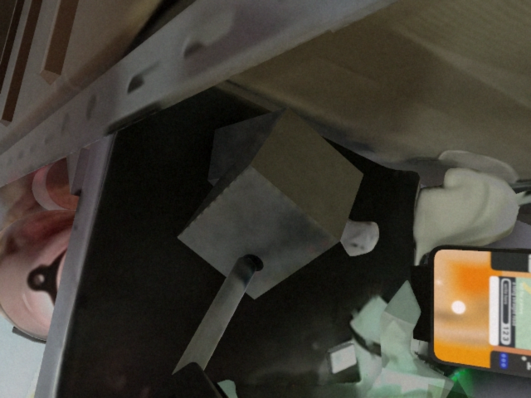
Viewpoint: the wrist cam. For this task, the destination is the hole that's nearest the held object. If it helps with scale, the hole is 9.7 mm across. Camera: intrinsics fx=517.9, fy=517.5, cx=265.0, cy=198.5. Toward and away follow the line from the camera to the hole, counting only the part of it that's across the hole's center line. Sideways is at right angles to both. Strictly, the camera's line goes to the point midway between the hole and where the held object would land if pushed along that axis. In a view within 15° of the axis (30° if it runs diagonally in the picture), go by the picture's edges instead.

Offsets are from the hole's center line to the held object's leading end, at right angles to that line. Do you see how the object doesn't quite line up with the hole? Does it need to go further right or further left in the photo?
It needs to go further right.

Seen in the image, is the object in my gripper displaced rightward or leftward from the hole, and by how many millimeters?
Leftward, 1.9 mm

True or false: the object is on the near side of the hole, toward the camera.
True

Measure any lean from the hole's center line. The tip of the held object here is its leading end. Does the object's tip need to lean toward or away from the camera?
It needs to lean away from the camera.

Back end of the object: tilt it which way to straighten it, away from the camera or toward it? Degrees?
Toward the camera, 7.5°
